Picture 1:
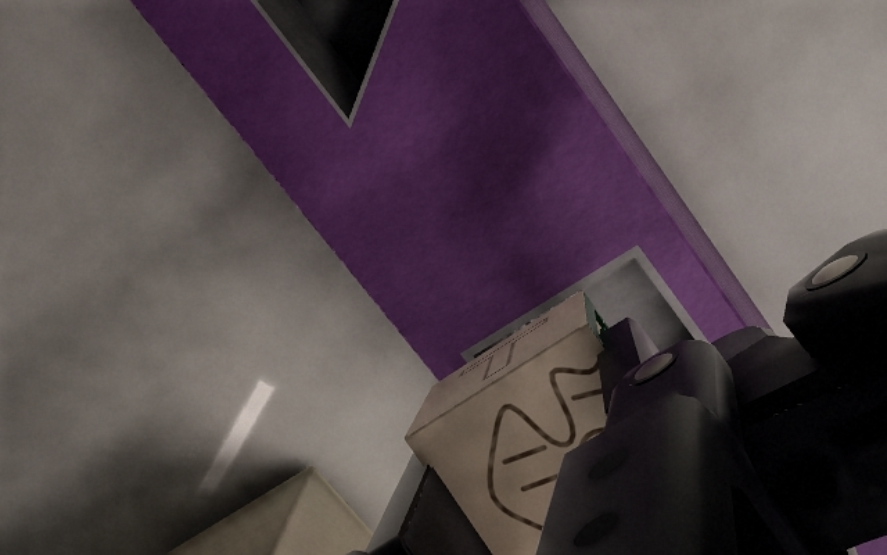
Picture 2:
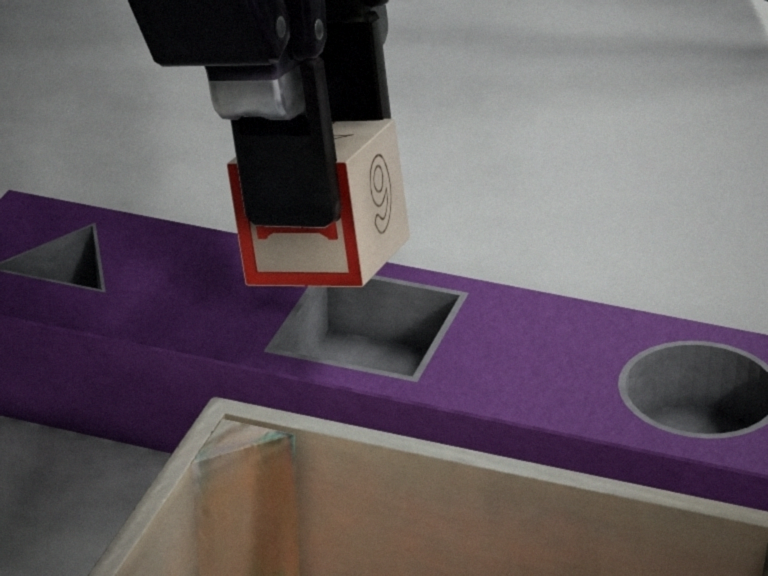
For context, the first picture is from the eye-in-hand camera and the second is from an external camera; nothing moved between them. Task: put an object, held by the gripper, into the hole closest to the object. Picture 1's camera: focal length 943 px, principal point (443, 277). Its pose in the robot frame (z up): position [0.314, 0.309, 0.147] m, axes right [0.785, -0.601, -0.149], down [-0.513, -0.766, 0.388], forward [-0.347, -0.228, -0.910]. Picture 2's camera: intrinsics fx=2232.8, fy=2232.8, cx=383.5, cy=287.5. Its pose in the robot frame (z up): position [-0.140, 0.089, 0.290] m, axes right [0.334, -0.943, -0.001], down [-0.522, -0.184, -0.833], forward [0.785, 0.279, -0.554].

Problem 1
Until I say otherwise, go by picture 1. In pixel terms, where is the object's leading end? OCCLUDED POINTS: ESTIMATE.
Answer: (555, 409)
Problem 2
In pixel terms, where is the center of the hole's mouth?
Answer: (604, 378)
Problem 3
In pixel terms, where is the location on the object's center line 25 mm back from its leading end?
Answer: (551, 460)
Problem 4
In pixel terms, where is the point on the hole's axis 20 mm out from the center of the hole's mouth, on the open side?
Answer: (605, 437)
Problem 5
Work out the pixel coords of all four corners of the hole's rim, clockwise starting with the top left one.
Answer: (472, 355), (636, 256), (740, 401), (577, 486)
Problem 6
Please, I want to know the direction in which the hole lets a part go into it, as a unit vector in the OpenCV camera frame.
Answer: [0.15, -0.39, 0.91]
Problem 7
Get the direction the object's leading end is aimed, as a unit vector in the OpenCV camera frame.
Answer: [0.14, -0.15, 0.98]
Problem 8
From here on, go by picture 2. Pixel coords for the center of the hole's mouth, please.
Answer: (368, 321)
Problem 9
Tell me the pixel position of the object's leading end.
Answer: (329, 261)
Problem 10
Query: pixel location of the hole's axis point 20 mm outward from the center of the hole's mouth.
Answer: (367, 250)
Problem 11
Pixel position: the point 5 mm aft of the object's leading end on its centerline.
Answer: (326, 241)
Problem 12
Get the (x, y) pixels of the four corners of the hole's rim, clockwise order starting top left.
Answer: (327, 269), (460, 295), (412, 377), (273, 348)
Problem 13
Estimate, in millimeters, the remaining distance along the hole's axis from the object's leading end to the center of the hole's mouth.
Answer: 18 mm
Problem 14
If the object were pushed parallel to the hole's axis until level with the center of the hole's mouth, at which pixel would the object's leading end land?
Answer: (330, 325)
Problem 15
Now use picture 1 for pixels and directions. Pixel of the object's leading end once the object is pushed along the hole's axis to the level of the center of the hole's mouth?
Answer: (559, 358)
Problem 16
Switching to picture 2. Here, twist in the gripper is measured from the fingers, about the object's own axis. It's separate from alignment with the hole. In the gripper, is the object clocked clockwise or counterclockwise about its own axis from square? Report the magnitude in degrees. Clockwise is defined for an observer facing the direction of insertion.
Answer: Clockwise, 1°
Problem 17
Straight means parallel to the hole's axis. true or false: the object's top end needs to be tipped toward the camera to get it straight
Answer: true
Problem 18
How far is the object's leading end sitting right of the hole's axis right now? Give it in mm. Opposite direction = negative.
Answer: -9
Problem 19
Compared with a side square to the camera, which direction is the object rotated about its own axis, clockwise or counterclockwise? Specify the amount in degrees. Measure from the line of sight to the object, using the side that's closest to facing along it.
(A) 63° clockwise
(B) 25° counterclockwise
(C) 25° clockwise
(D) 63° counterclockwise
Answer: C
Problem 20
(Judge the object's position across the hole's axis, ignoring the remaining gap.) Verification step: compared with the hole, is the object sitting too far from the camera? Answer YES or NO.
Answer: NO
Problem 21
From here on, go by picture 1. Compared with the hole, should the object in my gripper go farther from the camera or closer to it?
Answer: It should go farther from the camera.
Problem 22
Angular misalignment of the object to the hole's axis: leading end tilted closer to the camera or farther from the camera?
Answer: Farther
